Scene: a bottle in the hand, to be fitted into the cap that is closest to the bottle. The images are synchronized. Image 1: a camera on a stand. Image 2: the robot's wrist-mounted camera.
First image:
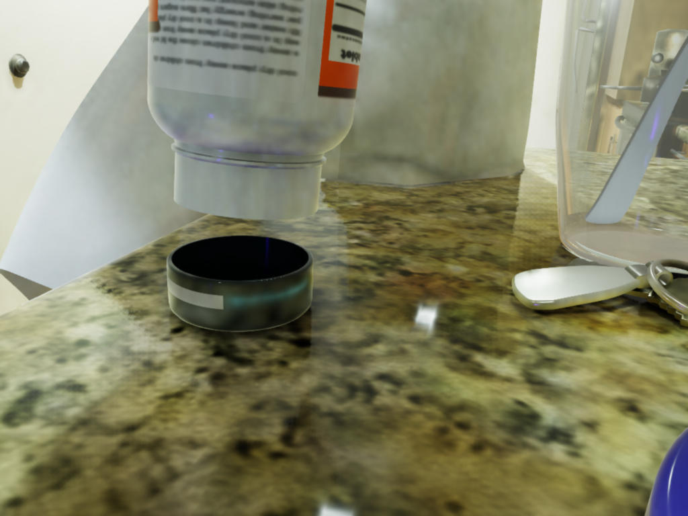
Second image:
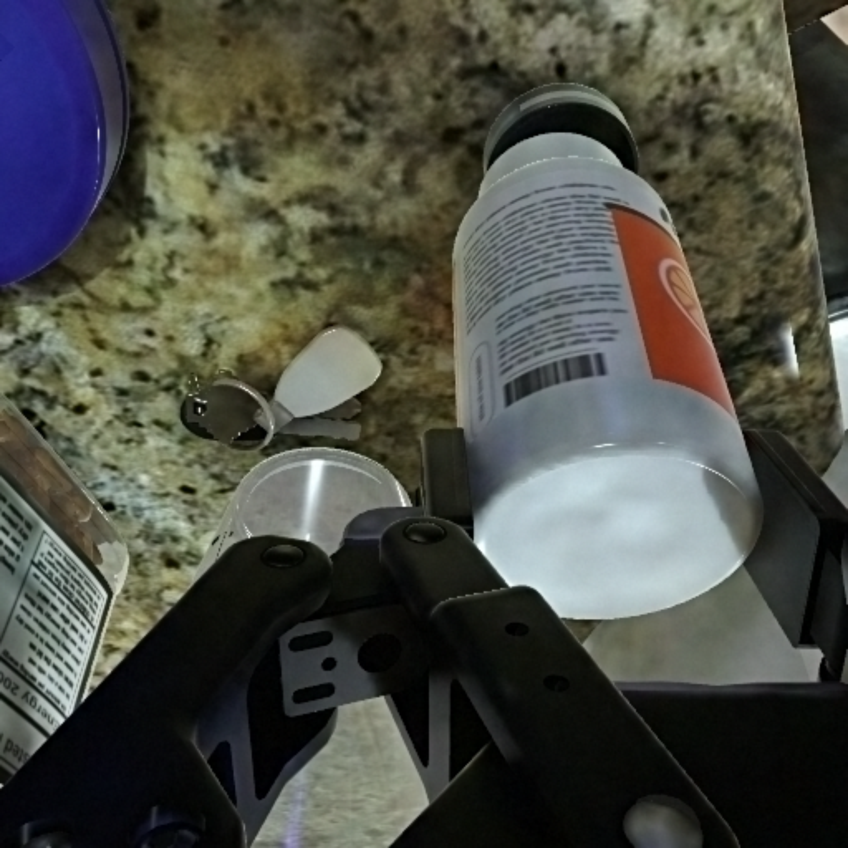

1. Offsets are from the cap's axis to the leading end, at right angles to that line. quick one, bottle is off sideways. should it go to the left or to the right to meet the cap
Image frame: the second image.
to the right
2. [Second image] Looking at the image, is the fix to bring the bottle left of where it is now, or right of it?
The fix is to bring it right.
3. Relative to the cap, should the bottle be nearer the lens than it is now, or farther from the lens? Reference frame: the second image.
Farther
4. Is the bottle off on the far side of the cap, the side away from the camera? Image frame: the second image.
No
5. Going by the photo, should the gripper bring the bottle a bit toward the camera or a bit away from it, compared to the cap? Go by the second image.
A bit away from the camera, 3 mm.
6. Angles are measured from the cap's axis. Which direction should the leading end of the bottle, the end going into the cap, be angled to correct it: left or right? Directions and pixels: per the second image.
left
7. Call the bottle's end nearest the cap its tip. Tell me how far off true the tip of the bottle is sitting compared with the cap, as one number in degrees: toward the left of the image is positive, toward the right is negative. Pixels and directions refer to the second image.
-2°
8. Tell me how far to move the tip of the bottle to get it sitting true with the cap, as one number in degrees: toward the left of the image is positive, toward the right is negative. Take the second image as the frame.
2°
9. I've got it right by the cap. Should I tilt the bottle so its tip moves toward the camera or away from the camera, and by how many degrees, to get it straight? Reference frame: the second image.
Tip away from the camera, 4°
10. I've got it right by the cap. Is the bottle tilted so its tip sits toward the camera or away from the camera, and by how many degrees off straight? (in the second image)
Tip toward the camera, 4°
